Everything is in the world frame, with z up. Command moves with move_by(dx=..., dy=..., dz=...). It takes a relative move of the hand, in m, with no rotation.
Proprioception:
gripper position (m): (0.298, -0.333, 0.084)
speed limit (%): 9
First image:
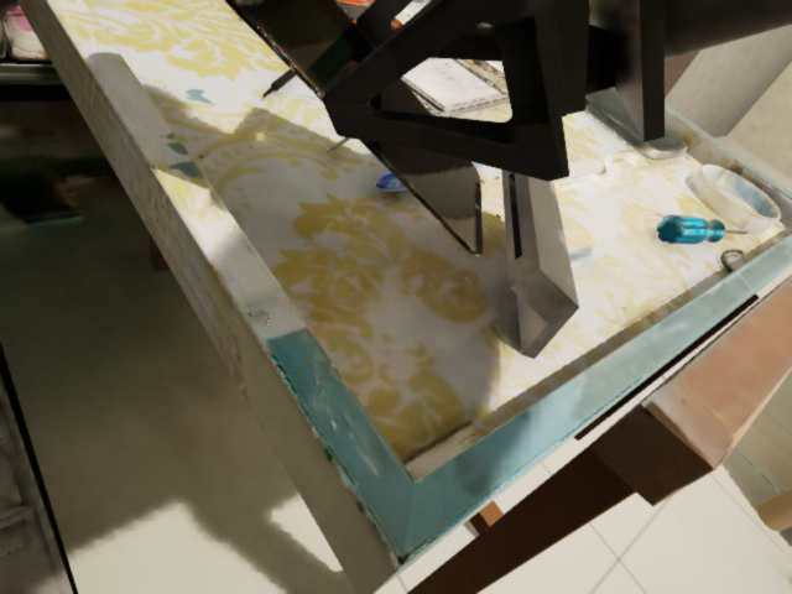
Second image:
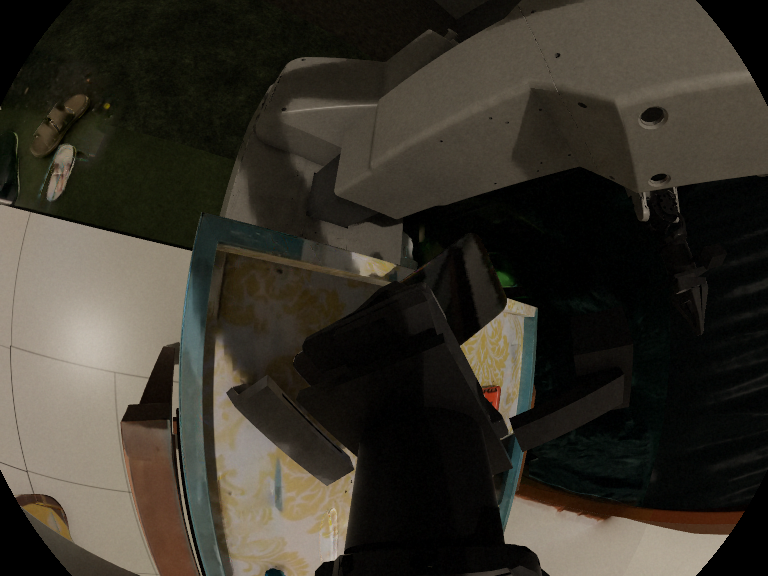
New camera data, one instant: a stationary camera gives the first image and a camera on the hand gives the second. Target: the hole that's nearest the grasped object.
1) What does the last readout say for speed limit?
9%
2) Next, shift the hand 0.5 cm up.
move_by(dx=0.000, dy=0.000, dz=0.005)
